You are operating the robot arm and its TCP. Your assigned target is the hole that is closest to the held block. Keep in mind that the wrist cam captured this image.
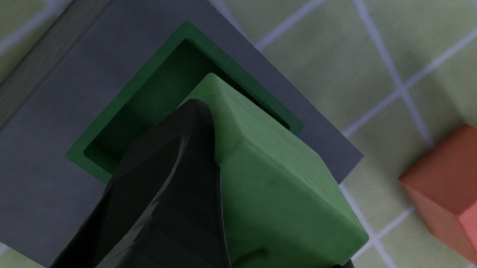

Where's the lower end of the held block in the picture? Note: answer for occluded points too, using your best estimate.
[218, 169]
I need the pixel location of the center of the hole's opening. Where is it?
[192, 139]
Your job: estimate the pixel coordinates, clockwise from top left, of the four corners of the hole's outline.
[188, 30], [292, 127], [196, 236], [81, 153]
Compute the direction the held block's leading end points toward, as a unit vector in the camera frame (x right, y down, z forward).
[-0.22, -0.43, 0.87]
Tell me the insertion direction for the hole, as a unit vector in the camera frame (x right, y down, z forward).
[-0.37, -0.35, 0.86]
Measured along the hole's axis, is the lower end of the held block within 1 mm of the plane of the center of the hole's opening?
no
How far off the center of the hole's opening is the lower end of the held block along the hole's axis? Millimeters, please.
21.8 mm
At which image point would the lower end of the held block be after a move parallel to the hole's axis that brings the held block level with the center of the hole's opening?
[191, 138]
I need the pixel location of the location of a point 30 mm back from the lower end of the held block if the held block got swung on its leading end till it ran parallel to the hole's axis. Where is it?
[269, 226]
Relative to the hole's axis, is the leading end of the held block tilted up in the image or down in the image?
up
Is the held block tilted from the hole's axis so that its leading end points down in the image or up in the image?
up
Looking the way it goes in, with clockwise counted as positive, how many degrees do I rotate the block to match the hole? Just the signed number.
+3
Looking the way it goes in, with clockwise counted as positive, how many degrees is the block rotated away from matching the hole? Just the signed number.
-3
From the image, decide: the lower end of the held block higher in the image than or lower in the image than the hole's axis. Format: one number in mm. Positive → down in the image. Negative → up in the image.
-0.3
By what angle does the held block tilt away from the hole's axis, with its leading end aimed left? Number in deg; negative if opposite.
-9
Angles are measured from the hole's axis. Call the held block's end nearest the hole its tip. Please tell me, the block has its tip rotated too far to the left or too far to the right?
Too far to the right.
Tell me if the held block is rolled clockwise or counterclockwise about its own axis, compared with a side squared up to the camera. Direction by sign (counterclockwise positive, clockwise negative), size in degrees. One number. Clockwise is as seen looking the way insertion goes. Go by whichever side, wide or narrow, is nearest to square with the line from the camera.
28
